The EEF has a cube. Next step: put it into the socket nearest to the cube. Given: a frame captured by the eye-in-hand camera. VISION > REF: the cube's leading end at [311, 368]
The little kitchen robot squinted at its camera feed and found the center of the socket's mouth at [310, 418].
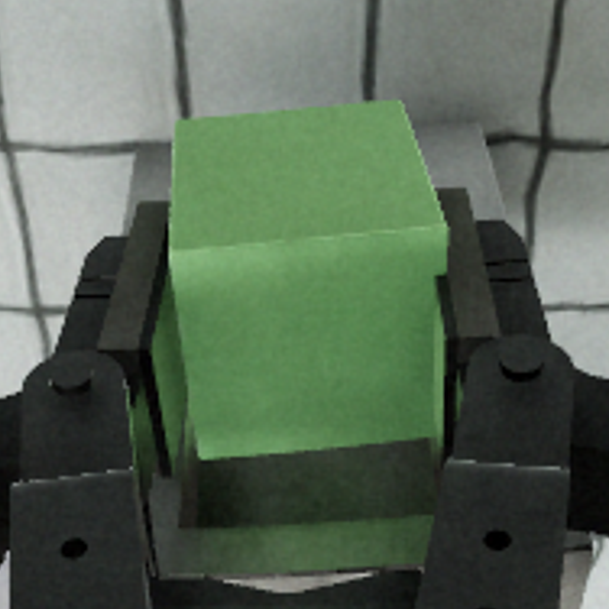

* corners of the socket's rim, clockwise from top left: [192, 336], [421, 320], [450, 513], [178, 529]
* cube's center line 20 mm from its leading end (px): [303, 261]
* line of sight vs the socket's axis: 42 deg
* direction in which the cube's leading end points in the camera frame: [0.08, 0.91, 0.41]
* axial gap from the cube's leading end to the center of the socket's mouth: 6.6 mm
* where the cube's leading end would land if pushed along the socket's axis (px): [313, 397]

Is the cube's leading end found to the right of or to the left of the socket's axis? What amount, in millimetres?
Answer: 0.8 mm right

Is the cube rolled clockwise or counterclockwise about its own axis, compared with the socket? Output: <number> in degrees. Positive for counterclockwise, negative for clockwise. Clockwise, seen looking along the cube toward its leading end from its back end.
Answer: 3

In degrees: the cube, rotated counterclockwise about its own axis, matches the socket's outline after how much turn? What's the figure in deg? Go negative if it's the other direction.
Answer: -3

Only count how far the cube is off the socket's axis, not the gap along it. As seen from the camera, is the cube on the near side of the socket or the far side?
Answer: far

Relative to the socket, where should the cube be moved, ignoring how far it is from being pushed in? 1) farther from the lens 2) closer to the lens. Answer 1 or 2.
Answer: 2

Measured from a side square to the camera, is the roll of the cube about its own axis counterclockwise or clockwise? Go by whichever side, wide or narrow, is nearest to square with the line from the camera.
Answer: counterclockwise

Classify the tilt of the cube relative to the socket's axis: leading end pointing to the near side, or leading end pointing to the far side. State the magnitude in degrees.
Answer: 6 deg to the near side

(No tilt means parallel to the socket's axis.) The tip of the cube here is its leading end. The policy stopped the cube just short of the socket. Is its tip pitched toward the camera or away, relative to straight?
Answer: Its tip is pitched toward the camera.

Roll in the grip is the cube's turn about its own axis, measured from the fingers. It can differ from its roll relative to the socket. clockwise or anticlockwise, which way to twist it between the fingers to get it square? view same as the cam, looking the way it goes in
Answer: clockwise

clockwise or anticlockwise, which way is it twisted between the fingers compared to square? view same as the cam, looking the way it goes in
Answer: anticlockwise
